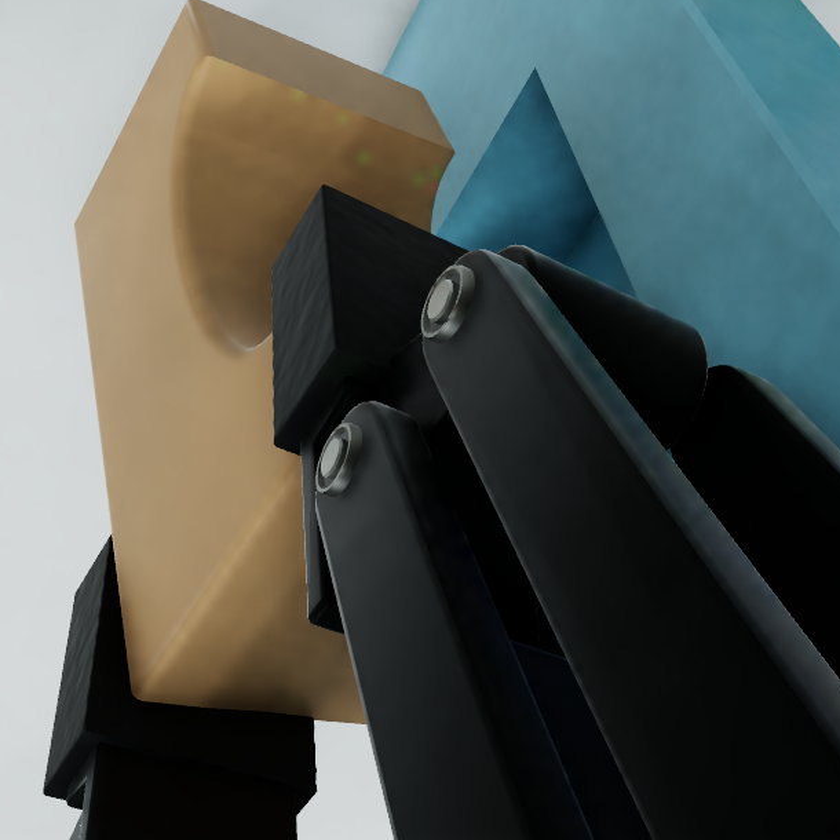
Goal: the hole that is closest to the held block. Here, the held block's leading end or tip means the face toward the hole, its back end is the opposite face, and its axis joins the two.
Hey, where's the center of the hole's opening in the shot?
[525, 349]

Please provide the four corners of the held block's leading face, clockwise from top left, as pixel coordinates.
[427, 93], [651, 503], [444, 731], [301, 292]

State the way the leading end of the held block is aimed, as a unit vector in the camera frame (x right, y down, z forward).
[0.82, 0.24, 0.52]

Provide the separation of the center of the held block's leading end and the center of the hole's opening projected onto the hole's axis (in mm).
6.9 mm

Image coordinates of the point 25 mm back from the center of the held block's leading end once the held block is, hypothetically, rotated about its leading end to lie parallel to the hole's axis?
[187, 306]

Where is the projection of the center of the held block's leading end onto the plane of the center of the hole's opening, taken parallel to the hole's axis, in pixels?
[496, 389]

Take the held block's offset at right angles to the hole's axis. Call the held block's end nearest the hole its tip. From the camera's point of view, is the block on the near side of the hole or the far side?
The far side.

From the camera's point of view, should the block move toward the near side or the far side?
Toward the near side.

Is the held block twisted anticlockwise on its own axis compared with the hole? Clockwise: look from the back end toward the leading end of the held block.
yes

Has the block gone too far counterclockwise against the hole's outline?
Yes

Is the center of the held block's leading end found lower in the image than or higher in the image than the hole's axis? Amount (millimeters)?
lower, 4.5 mm

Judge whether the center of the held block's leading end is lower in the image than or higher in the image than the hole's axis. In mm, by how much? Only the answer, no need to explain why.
lower, 4.5 mm

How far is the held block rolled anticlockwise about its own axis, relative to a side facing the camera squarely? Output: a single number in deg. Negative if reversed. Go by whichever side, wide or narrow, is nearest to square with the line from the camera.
-35

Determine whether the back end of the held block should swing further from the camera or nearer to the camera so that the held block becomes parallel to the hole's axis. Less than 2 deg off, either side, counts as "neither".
further

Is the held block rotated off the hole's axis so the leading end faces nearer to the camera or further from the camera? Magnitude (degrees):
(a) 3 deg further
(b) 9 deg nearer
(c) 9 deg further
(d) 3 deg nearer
c
